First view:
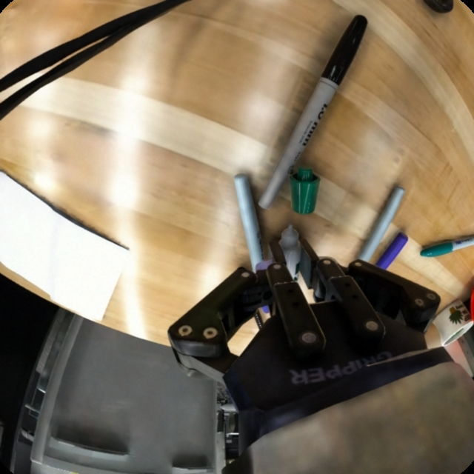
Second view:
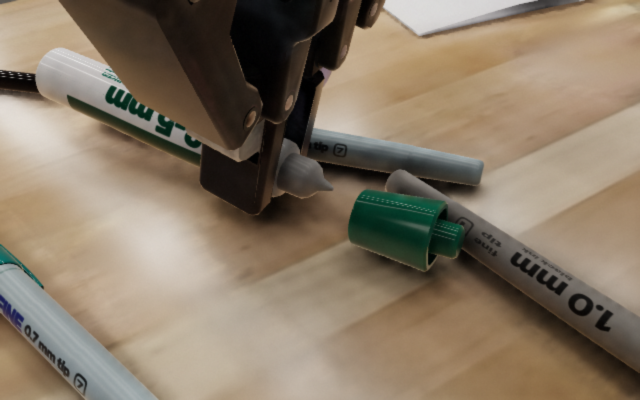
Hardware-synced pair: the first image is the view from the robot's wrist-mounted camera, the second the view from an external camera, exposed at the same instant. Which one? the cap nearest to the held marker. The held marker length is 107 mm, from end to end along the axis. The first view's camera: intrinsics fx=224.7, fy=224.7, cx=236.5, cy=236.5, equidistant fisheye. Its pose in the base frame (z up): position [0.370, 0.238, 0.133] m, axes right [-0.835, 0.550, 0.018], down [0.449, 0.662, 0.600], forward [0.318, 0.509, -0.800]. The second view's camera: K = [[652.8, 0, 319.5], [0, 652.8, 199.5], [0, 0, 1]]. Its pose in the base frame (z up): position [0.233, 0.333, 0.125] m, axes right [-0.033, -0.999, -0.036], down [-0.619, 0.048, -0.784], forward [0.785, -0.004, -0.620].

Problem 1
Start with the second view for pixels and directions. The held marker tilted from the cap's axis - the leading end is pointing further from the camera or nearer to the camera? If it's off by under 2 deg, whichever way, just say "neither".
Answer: further
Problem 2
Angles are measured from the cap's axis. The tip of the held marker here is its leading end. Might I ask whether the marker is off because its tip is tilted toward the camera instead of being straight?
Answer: No
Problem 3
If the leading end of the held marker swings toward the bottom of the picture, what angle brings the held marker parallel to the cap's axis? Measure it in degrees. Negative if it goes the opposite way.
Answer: -7
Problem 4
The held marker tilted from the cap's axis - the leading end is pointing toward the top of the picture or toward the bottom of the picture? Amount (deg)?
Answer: 7 deg down
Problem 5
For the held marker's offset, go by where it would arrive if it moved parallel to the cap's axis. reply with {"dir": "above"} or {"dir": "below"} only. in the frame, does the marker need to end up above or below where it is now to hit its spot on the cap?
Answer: {"dir": "below"}
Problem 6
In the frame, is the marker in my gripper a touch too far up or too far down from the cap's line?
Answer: up
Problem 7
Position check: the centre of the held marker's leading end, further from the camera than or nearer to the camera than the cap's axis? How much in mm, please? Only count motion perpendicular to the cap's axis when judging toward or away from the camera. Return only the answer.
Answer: 5.8 mm further
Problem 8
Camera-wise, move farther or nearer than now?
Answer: Nearer
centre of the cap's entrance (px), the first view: (303, 208)
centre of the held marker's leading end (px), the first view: (290, 224)
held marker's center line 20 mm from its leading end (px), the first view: (288, 249)
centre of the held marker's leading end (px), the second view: (333, 189)
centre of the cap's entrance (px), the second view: (359, 216)
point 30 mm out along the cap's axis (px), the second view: (265, 188)
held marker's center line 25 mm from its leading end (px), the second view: (260, 158)
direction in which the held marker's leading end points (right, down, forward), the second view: [0.87, 0.38, -0.31]
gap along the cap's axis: 11.8 mm
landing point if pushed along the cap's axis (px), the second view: (370, 199)
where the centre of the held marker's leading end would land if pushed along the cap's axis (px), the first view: (291, 208)
